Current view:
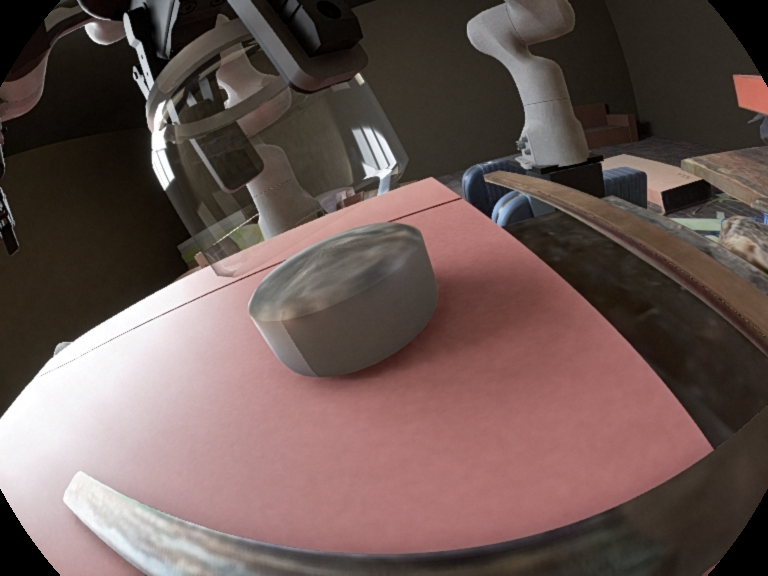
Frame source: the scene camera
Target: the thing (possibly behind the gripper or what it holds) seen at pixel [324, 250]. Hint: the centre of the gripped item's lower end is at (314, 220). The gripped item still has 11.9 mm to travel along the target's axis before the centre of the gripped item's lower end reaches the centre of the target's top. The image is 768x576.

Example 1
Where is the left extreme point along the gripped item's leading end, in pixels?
(231, 274)

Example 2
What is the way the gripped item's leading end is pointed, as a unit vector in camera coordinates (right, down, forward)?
[0.46, 0.80, 0.39]

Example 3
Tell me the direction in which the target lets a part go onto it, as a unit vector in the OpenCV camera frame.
[0.34, 0.84, 0.43]

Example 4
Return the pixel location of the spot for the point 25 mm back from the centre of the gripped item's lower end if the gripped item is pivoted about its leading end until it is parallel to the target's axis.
(286, 154)

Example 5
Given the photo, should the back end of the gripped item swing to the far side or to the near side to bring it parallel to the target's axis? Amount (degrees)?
4° to the near side

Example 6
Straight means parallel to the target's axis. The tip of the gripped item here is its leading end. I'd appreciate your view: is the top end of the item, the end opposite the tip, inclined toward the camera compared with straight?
No
